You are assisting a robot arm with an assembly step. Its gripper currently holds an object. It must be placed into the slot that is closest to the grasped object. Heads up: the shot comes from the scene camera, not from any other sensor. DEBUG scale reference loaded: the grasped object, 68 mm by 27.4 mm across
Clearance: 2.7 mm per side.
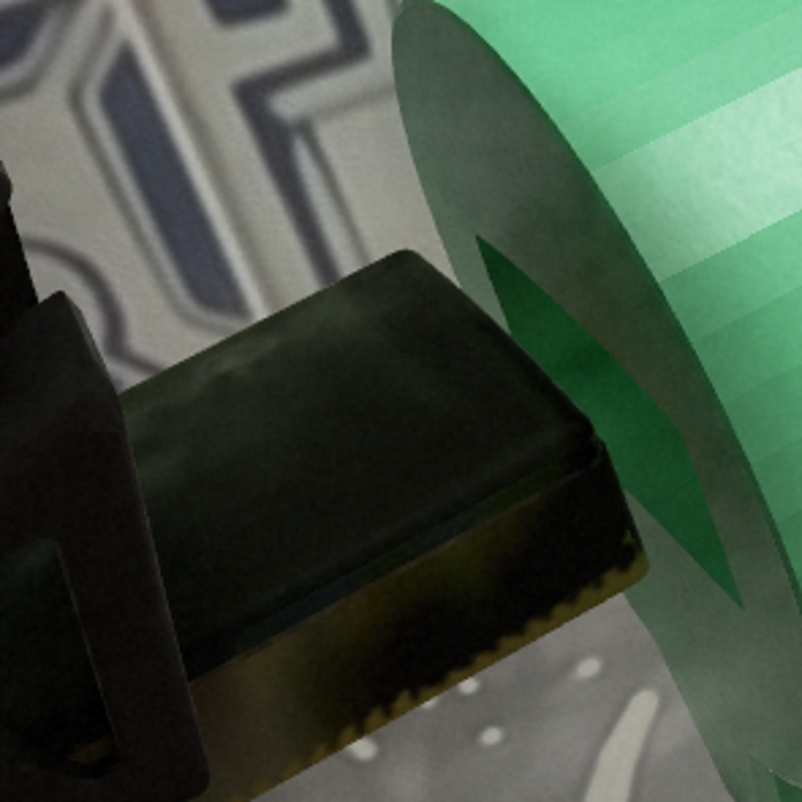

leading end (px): [527, 389]
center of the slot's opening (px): [597, 403]
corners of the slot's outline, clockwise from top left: [465, 215], [676, 416], [746, 613], [534, 393]
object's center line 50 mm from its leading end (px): [207, 560]
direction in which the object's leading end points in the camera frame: [0.85, -0.47, 0.24]
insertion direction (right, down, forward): [0.86, -0.46, 0.22]
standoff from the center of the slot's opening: 8 mm
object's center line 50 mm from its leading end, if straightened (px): [205, 556]
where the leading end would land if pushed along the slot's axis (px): [574, 364]
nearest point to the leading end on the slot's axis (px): [550, 428]
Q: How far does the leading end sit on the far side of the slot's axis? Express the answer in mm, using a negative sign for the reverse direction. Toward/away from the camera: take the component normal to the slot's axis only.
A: 2
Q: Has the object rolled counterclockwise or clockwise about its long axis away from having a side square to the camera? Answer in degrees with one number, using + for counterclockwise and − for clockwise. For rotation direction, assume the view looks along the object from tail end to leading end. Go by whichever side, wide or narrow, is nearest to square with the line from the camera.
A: -32
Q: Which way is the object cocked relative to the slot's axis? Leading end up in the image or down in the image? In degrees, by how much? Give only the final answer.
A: up, 1°
